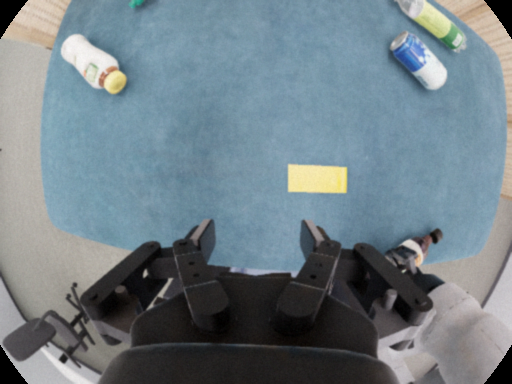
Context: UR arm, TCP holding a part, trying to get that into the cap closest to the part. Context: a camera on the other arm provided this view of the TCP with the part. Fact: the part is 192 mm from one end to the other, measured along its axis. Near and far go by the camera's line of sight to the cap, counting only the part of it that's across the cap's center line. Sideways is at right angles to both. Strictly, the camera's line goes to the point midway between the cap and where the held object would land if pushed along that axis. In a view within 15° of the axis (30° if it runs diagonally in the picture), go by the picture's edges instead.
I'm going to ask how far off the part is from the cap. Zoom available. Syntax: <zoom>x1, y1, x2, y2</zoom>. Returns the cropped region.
<zoom>350, 190, 450, 290</zoom>
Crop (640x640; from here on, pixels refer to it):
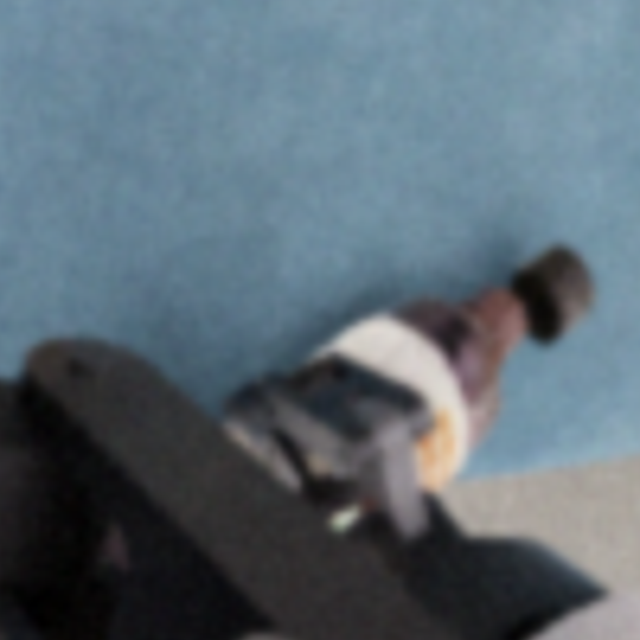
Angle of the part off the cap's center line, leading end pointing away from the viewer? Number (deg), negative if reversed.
8
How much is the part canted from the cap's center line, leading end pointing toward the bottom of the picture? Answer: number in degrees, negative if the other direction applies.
-5
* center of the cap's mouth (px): [535, 307]
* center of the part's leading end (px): [501, 313]
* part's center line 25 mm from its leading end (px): [460, 351]
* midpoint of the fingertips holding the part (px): [272, 486]
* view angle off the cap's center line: 57°
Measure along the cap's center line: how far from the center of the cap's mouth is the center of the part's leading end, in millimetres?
Hard to tell at this size: roughly 0 to 34 mm. A closer look would help.
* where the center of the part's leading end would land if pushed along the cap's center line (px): [524, 296]
